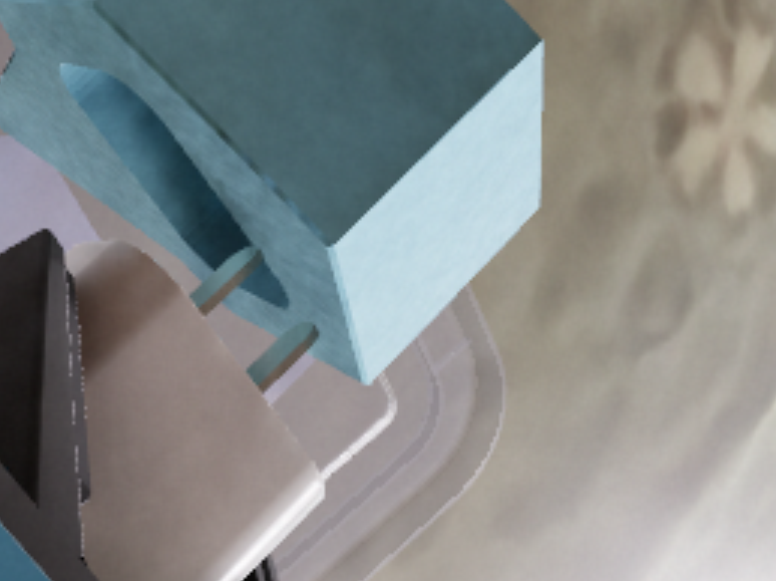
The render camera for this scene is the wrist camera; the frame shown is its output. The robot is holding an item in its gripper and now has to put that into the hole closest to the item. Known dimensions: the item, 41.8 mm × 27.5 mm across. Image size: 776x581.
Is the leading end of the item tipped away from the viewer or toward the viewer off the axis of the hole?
away
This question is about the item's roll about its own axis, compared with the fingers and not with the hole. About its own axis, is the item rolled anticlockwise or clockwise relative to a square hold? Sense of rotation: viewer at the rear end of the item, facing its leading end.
anticlockwise
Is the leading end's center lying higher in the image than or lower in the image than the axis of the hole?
lower
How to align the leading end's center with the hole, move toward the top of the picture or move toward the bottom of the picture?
up
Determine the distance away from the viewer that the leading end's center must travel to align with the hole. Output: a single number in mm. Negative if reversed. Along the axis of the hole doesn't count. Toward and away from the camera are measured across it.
12
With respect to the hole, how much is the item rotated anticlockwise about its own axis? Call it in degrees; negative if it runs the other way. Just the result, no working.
12
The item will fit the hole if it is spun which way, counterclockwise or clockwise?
clockwise
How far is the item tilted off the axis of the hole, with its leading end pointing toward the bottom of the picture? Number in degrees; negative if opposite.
1
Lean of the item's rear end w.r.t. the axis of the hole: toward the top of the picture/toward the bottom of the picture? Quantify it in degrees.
1° up
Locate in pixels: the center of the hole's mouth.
(173, 187)
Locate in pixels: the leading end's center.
(285, 287)
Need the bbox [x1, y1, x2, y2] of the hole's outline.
[60, 63, 290, 308]
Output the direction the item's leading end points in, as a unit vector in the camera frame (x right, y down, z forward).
[0.70, -0.67, 0.26]
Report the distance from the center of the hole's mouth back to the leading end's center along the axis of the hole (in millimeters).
1
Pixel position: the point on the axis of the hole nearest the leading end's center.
(167, 193)
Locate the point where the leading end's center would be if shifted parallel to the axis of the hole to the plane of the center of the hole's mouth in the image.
(292, 280)
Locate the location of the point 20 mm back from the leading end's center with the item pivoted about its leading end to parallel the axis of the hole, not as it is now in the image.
(175, 396)
